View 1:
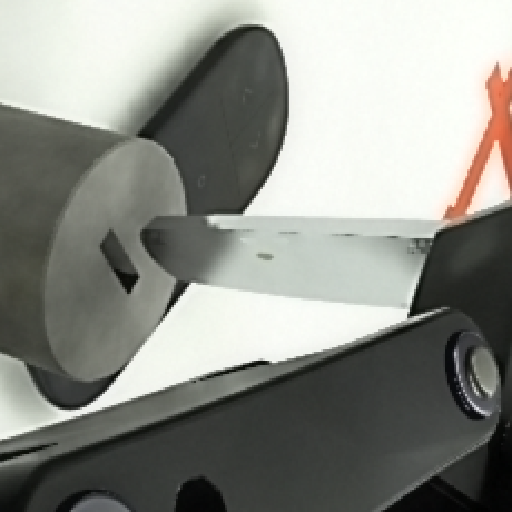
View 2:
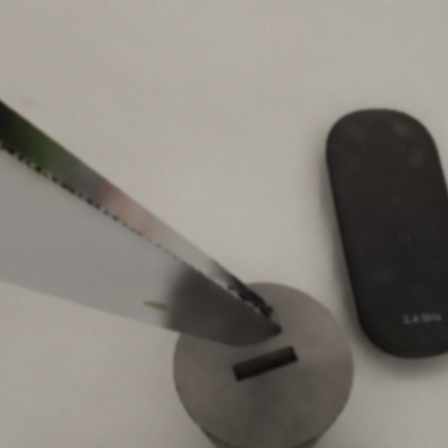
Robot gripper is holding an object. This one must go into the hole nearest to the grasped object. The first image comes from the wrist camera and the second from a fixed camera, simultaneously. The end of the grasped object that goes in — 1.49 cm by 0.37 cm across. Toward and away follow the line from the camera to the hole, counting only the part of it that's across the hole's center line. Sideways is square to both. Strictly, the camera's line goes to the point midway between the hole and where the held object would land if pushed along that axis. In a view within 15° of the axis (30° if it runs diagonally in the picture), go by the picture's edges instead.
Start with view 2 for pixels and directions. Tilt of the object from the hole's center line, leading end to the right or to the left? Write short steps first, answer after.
Leading end at [263, 334]
50 mm back along its center line: [48, 235]
If it were straight, that would be at [263, 41]
The difference has a component of 228.7 px to the left
At about 11.58 px/mm, that's 228.7 / 11.58 = 19.7 mm
Its rear end leans asin(19.7 / 50) = 23° that way, so its leading end points to the right
Final answer: right
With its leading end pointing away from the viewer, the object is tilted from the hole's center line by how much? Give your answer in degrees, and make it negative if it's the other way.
18
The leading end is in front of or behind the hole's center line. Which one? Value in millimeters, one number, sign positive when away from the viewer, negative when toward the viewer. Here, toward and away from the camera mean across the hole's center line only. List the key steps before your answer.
View 2: leading end at [263, 334], hole at [265, 363]
View 1: leading end at [155, 247], hole at [119, 262]
Let g be the gap along the axis, d the offset away from view 2's camera, and s the offset to the right in view 2
s ≈ -0.5 mm
In view 2 it looks 6.5 mm out along the axis: 0.4 g + 0.92 d + 0.01 s = 6.5
In view 1 it looks 5.1 mm out along the axis: 0.86 g + 0.37 d + 0.35 s = 5.1
Solving: g = 3.8 mm, d = 5.4 mm
Final answer: 5.4
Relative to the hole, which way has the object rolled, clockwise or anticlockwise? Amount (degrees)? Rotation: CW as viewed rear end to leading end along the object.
9° clockwise
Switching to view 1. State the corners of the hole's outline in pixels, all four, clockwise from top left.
[111, 226], [140, 276], [128, 296], [98, 247]
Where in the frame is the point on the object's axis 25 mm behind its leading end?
[241, 254]
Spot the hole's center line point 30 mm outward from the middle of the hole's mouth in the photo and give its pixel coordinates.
[276, 305]
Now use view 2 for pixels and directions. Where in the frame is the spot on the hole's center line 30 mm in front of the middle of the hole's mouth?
[266, 282]
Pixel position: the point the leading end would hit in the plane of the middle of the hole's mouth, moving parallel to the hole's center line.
[263, 341]
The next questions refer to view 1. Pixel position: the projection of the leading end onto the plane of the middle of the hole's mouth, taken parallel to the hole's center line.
[137, 242]
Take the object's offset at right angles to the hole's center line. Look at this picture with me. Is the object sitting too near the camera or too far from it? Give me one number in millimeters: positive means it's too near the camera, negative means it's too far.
-3.7 mm
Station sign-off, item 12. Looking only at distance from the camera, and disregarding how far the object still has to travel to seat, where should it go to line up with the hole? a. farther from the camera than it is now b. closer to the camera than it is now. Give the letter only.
b
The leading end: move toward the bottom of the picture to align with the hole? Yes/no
yes
